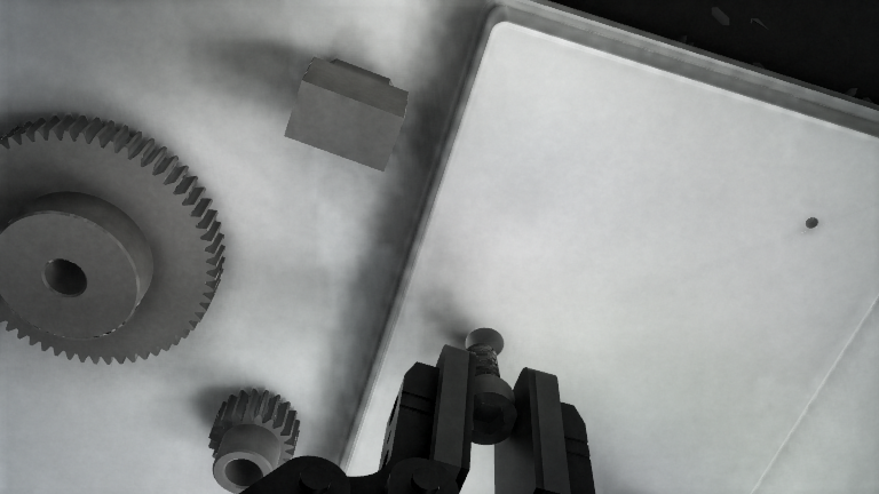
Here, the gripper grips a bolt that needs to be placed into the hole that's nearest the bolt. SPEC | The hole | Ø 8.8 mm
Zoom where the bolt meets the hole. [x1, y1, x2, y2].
[410, 300, 570, 460]
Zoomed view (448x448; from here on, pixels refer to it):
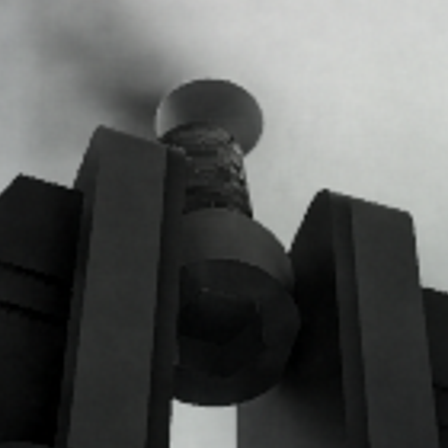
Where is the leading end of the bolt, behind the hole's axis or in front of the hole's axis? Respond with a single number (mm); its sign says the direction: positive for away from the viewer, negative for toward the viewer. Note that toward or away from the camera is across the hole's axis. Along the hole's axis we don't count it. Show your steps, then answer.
Leading end at [194, 164], hole at [209, 124]
Gap along the axis ≈ 4.2 mm
Pushed straight in, it lands at [194, 136]
Its miss has a component of 11.7 px away from the viewer
Scale that way ≈ 9.56 px/mm
Offset = 11.7 / 9.56 = 1.2 mm
=> 1.2
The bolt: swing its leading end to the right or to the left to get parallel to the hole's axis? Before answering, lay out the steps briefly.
Leading end at [194, 164]
20 mm back along its center line: [210, 280]
If it were straight, that would be at [198, 316]
The difference has a component of 12.5 px to the right
At about 12.92 px/mm, that's 12.5 / 12.92 = 1.0 mm
Its tail end leans asin(1.0 / 20) = 3° that way, so its leading end points to the left
=> Right
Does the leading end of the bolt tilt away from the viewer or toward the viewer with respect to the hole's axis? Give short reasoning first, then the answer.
If it were straight, the bolt would be seen about 36° from end-on
It's seen about 27° from end-on
Its tail end leans 36 - 27 = 9° toward the viewer, so its leading end points away from the viewer
=> Away
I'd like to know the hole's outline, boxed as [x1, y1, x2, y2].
[156, 80, 261, 166]
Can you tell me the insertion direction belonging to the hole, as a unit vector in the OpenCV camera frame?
[0.03, -0.48, 0.88]
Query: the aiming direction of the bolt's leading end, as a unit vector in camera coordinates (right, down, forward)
[-0.02, -0.33, 0.94]
